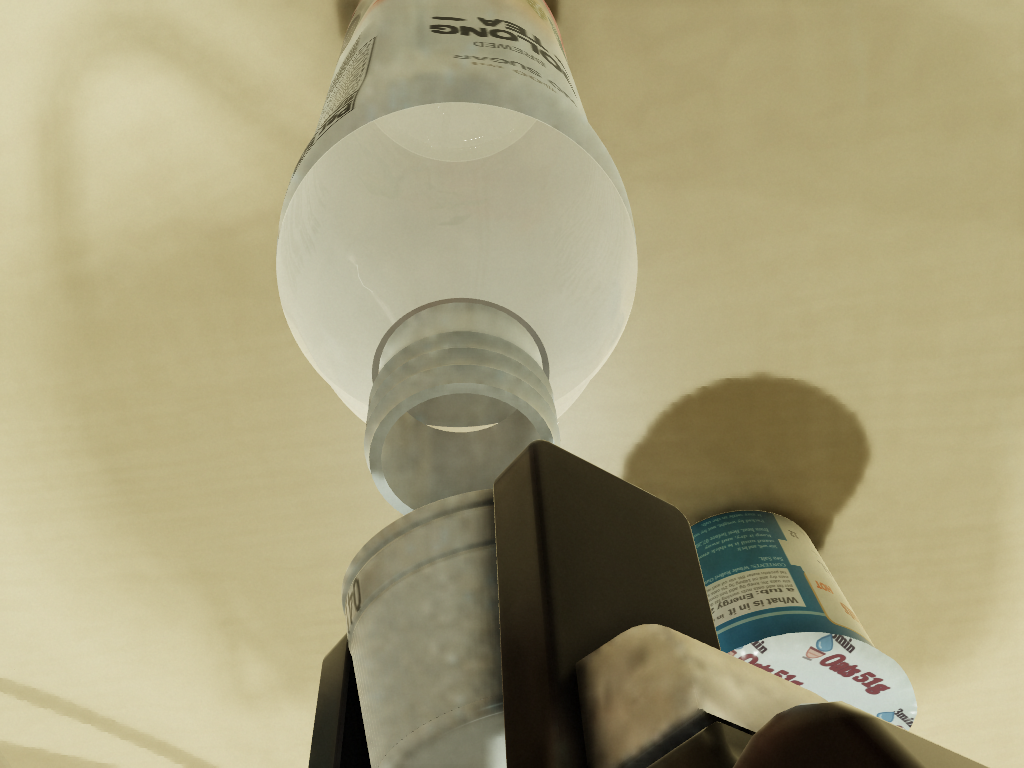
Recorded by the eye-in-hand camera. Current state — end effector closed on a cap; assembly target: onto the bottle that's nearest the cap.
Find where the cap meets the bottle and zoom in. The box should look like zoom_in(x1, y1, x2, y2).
zoom_in(300, 308, 760, 768)
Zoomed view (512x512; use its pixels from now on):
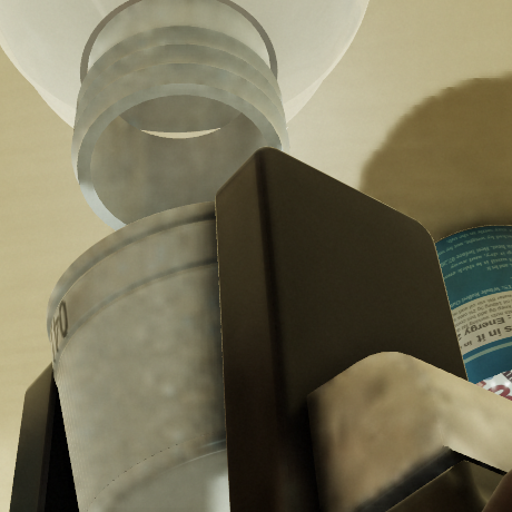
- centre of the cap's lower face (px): (202, 296)
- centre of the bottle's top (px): (181, 170)
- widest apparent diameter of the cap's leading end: 312 px
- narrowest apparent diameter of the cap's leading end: 171 px
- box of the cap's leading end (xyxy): [46, 196, 352, 378]
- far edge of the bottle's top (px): (184, 249)
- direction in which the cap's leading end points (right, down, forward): [-0.20, -0.70, 0.68]
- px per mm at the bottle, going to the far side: 6.6
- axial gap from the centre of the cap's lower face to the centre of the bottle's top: 20.8 mm
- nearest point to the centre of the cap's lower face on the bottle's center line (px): (184, 292)
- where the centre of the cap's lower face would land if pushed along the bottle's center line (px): (197, 173)
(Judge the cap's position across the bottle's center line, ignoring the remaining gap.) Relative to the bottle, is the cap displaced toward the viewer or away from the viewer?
Away from the viewer
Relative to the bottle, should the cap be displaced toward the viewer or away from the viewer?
Toward the viewer
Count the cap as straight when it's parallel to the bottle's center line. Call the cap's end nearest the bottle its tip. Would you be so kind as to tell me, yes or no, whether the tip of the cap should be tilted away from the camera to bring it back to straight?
Yes
